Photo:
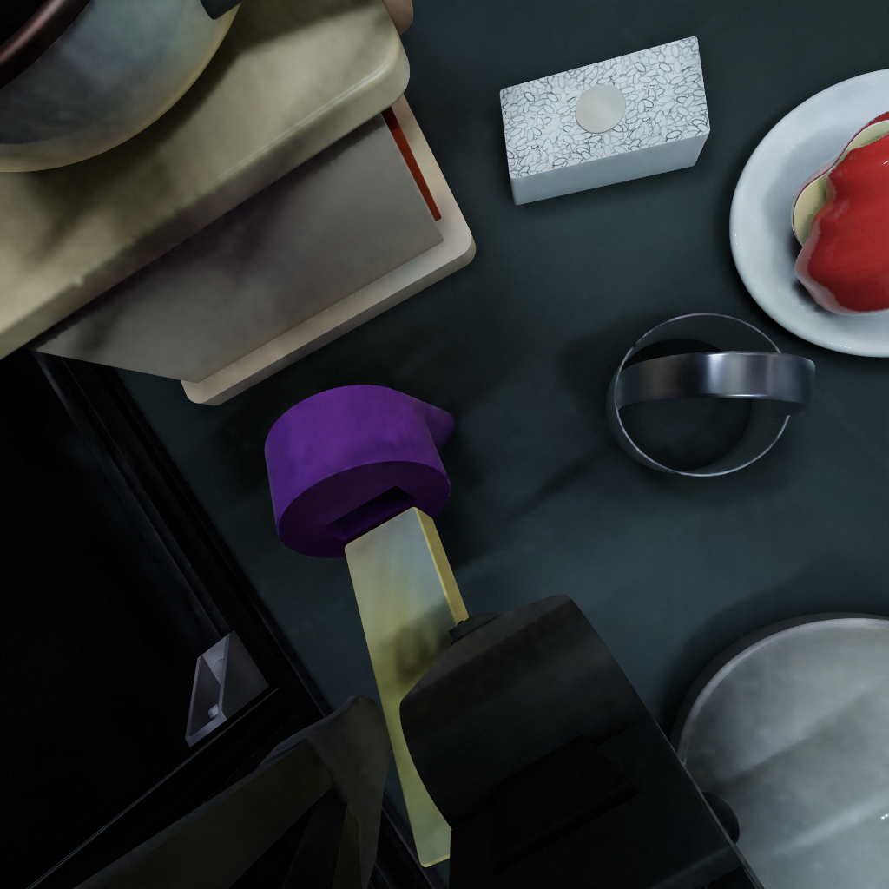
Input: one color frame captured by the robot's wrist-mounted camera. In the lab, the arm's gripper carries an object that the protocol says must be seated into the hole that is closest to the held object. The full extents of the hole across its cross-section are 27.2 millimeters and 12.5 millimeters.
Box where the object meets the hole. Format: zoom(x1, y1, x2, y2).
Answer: zoom(190, 340, 500, 650)
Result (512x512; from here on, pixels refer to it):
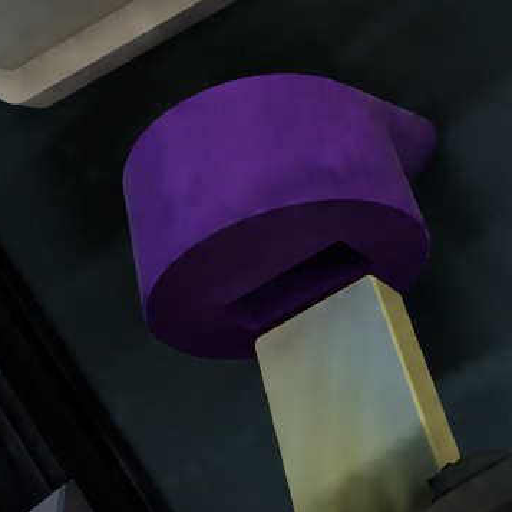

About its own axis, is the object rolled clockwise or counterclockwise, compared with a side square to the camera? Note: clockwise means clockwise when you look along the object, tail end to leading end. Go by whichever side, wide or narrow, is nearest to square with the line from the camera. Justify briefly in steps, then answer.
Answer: Across its leading end, its midline runs from [269, 347] to [386, 280]
Square to the camera, that would run from [257, 337] to [394, 292]
So it's rolled about 24° counterclockwise
Answer: counterclockwise

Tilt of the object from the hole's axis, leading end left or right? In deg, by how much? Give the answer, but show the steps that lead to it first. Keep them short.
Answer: Leading end at [326, 314]
30 mm back along its center line: [376, 475]
If it were straight, that would be at [375, 476]
The difference has a component of 0.6 px right
At about 6.36 px/mm, that's 0.6 / 6.36 = 0.1 mm
Its tail end leans asin(0.1 / 30) = 0° that way
Answer: 0°

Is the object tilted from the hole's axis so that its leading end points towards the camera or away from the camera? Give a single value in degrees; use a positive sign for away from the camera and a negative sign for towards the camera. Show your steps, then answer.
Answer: If it were straight, the object would be seen about 63° from end-on
It's seen about 63° from end-on
Its tail end leans 63 - 63 = 0°
Answer: 0

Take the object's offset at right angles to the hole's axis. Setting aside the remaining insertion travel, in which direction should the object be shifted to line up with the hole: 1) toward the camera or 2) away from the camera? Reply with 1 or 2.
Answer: 1

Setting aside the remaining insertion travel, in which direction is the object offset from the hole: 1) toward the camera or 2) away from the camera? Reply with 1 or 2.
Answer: 2

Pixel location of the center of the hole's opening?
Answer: [294, 287]

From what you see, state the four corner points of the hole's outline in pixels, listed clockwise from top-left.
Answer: [212, 313], [340, 239], [374, 263], [253, 331]

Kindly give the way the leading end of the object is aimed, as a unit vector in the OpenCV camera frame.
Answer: [-0.33, -0.76, 0.56]

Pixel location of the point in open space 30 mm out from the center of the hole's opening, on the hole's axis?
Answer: [339, 446]

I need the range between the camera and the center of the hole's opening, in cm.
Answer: 15.0 cm

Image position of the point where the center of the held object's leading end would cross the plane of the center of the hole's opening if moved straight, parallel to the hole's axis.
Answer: [319, 289]
